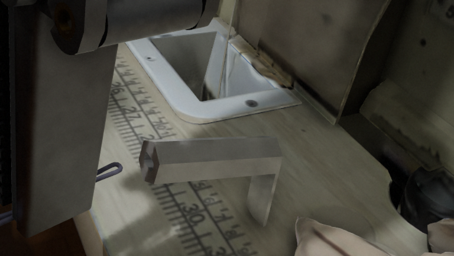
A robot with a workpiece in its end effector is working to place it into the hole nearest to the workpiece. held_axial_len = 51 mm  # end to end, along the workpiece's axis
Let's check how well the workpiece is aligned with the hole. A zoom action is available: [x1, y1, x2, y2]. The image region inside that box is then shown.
[70, 120, 170, 220]
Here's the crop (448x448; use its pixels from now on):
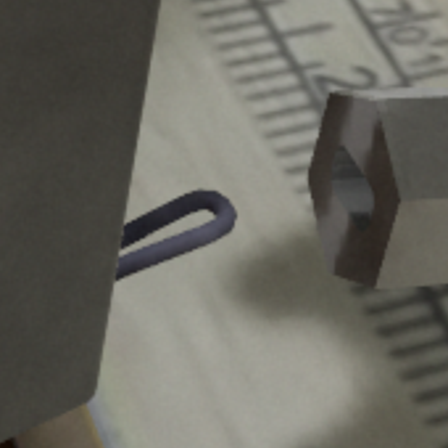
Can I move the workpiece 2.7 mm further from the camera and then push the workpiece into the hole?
No. That move goes the wrong way. Tilt the workpiece's back end 18 degrees toward the top of the picture and 11 degrees further from the camera, pivoting on its leading end. Shift the workpiece 2.7 mm nearer to the camera. Then guide it straight in.
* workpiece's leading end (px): (230, 203)
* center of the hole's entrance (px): (351, 188)
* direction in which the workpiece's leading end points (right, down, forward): [0.65, -0.31, 0.69]
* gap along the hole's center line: 8.5 mm
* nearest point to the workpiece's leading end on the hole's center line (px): (244, 195)
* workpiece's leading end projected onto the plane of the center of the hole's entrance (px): (336, 196)
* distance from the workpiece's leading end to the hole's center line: 2.7 mm
